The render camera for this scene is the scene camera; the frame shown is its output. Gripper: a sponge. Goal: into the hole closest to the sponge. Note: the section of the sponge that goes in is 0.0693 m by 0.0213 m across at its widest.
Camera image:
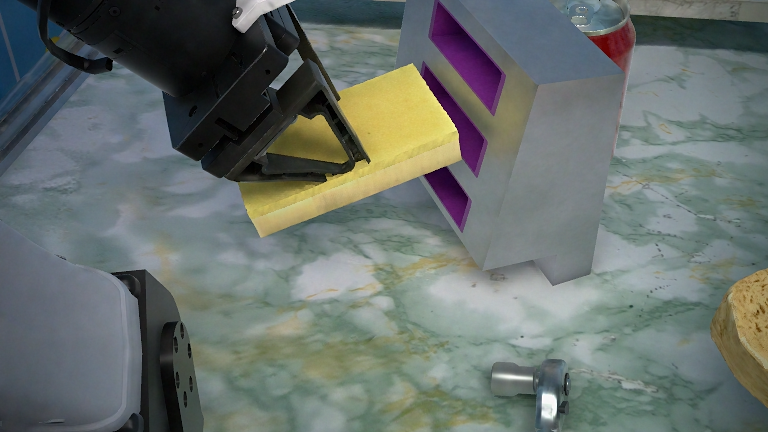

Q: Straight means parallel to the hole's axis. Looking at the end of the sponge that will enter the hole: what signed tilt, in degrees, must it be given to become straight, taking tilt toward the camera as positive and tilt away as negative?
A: -16°
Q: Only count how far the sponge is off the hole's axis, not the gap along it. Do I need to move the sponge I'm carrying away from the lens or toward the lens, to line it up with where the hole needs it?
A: I need to move it toward the lens.
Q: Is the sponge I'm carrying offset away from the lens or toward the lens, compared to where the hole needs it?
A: It's offset away from the lens.
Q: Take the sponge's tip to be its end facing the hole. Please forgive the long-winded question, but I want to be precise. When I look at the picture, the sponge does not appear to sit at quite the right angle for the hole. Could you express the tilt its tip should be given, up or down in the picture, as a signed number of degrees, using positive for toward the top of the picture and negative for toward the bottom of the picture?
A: -13°
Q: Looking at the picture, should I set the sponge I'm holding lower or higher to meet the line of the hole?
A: lower
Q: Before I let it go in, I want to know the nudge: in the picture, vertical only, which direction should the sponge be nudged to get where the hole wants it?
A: Down
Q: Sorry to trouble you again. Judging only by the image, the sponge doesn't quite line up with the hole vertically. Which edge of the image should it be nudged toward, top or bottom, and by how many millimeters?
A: Bottom, 5 mm
